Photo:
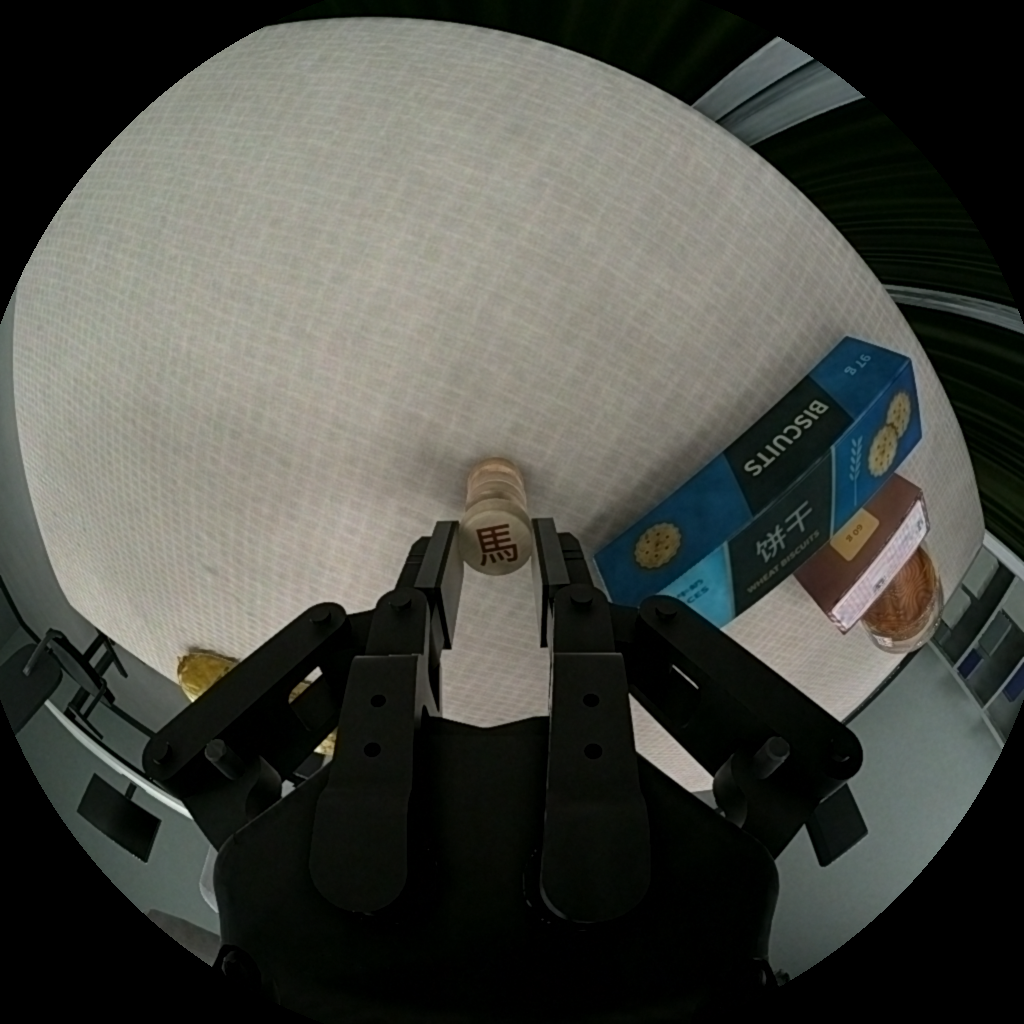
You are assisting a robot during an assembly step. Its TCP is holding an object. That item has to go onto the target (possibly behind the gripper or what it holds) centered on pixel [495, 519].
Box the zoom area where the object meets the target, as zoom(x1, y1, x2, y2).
zoom(390, 420, 560, 590)
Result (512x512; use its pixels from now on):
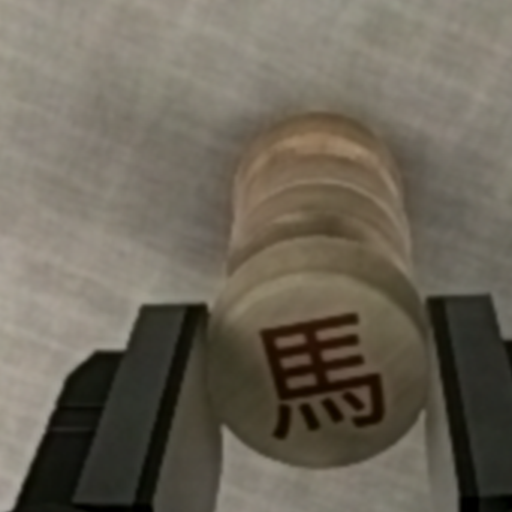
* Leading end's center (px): x=320, y=331
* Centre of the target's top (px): x=317, y=298
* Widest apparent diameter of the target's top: 187 px
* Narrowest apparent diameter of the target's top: 162 px
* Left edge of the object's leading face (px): x=212, y=327
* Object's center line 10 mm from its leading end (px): x=318, y=376
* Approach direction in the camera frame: [-0.02, -0.48, 0.88]
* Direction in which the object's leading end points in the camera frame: [-0.02, -0.44, 0.90]
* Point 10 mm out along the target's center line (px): x=316, y=339
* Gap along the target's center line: 17.6 mm
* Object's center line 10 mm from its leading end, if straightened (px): x=318, y=380
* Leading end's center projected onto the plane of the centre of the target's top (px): x=321, y=259
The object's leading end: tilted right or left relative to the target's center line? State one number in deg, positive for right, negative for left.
0
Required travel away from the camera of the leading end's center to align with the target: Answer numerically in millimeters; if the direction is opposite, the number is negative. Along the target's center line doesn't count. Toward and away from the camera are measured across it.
+5.7
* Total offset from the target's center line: 5.8 mm
